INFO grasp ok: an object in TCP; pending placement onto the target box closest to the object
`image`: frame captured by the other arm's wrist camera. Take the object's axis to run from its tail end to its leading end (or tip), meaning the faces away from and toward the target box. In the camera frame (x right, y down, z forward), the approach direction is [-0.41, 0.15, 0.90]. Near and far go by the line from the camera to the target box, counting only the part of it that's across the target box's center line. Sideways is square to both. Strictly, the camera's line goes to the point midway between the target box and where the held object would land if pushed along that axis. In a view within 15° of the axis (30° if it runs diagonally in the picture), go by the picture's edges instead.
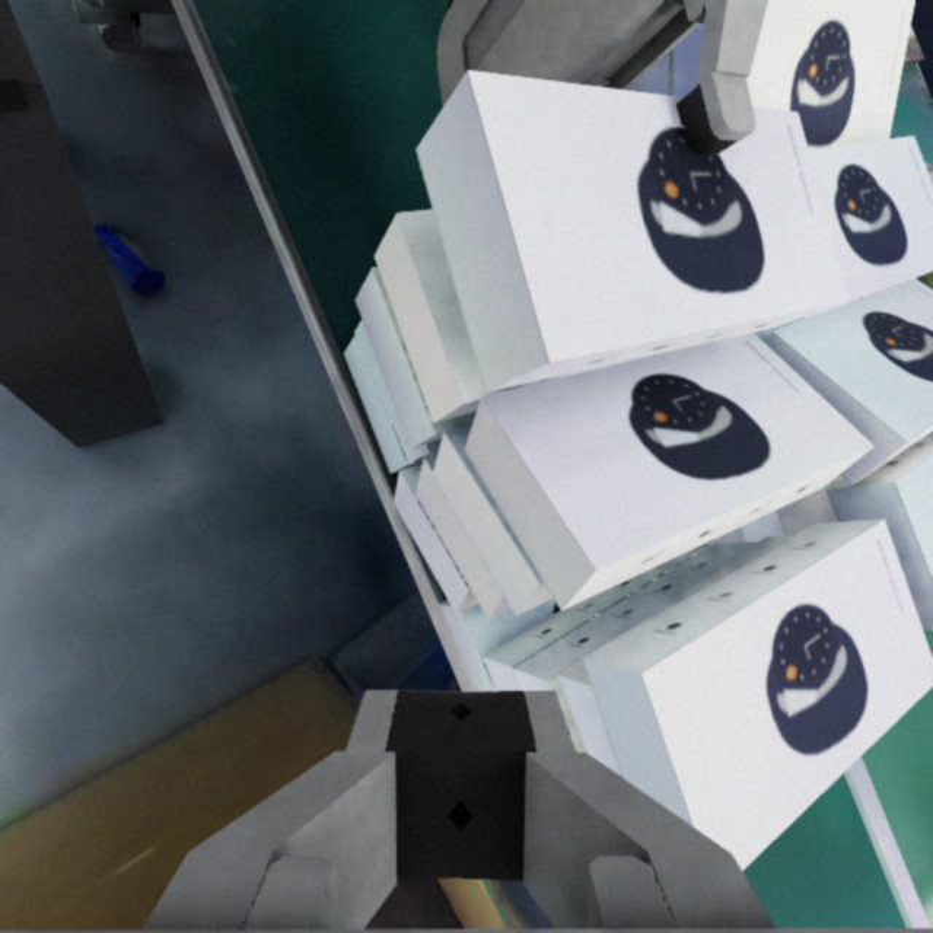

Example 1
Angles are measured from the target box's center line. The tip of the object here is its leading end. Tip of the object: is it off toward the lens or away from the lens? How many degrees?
Toward the lens, 2°

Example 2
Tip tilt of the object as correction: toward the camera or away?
As correction, the tip should be tilted 2° away from the camera.

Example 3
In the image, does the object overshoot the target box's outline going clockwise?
Yes.

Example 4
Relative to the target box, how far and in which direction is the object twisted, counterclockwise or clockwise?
It's twisted 2° clockwise.

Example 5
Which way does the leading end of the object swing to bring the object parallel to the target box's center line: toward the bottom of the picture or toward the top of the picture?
Down

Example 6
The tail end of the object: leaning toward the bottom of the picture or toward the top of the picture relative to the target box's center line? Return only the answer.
Down

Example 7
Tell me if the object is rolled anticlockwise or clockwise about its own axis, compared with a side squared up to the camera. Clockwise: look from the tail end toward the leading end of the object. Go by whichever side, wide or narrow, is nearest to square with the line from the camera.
Clockwise

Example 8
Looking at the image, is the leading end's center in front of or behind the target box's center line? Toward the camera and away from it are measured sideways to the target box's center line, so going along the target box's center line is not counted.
In front

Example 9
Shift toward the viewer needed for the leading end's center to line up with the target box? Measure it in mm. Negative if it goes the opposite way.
-12
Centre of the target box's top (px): x=586, y=278
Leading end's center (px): x=626, y=256
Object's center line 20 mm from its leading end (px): x=667, y=231
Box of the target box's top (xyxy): [395, 183, 730, 405]
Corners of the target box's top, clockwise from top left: x=395, y=211, x=679, y=183, x=730, y=329, x=463, y=405
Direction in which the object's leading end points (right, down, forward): [-0.48, 0.12, 0.87]
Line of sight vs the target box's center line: 45°
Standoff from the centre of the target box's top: 35 mm
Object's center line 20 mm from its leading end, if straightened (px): x=664, y=228
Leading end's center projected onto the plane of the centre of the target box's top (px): x=573, y=294
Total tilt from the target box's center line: 5°
